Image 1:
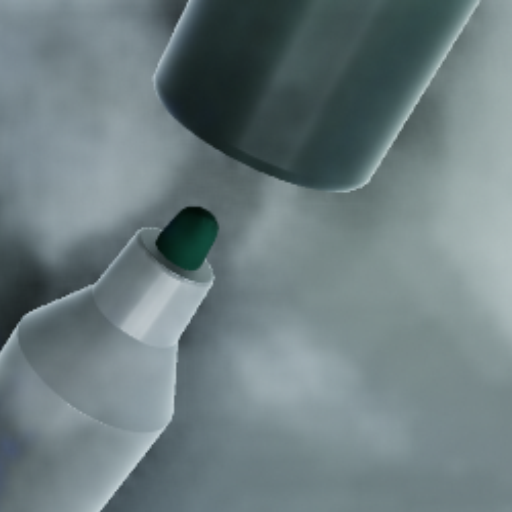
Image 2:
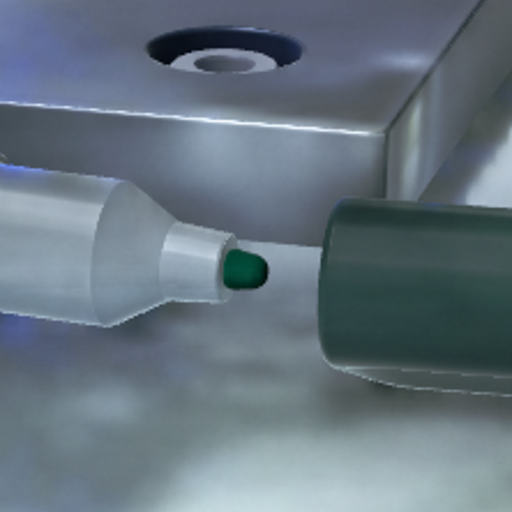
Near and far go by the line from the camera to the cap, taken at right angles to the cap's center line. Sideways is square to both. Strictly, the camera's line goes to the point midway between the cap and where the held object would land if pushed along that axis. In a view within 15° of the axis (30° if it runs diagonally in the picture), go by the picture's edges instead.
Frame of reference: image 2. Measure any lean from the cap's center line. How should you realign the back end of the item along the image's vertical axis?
Tilt it down

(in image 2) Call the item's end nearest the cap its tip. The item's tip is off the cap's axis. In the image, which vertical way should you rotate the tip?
Up

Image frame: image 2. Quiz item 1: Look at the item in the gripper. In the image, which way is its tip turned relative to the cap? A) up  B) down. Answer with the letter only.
B

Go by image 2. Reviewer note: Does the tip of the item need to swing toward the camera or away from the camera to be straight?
The tip needs to swing 6° away from the camera.

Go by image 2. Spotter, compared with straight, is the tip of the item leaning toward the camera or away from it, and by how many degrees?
Toward the camera, 6°

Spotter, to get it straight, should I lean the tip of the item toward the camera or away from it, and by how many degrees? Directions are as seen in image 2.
Away from the camera, 6°
